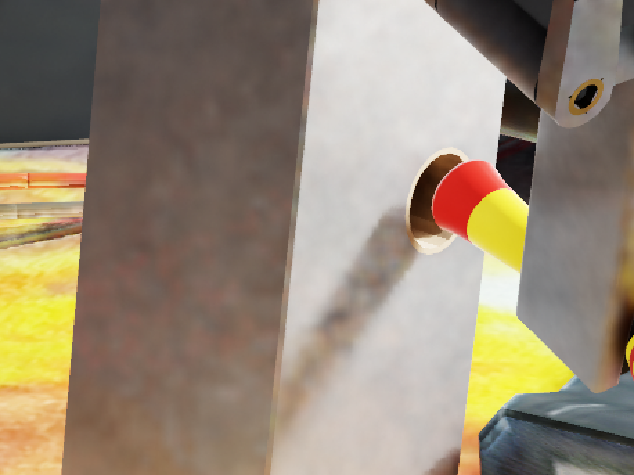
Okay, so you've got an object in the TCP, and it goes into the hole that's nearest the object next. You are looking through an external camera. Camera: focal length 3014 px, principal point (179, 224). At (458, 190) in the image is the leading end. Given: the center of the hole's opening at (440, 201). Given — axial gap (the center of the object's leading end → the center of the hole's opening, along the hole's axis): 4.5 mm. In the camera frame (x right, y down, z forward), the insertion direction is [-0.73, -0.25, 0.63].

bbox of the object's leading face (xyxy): [427, 155, 489, 224]
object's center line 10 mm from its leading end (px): (496, 220)
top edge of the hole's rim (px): (454, 154)
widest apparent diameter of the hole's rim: 97 px
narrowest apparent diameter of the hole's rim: 55 px
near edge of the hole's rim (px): (412, 192)
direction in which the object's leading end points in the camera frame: [-0.56, -0.50, 0.66]
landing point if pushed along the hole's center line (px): (437, 183)
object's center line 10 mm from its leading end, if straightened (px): (507, 205)
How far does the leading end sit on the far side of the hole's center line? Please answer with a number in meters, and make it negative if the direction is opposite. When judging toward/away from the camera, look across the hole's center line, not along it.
-0.0023
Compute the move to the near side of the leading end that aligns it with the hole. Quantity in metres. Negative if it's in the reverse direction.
-0.0023
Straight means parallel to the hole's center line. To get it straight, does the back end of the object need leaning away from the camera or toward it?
Away from the camera
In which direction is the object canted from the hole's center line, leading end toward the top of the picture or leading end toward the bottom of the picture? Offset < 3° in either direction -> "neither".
up
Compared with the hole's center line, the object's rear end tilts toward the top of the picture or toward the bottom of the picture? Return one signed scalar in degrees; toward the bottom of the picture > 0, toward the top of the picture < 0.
17
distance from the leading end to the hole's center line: 0.0035 m
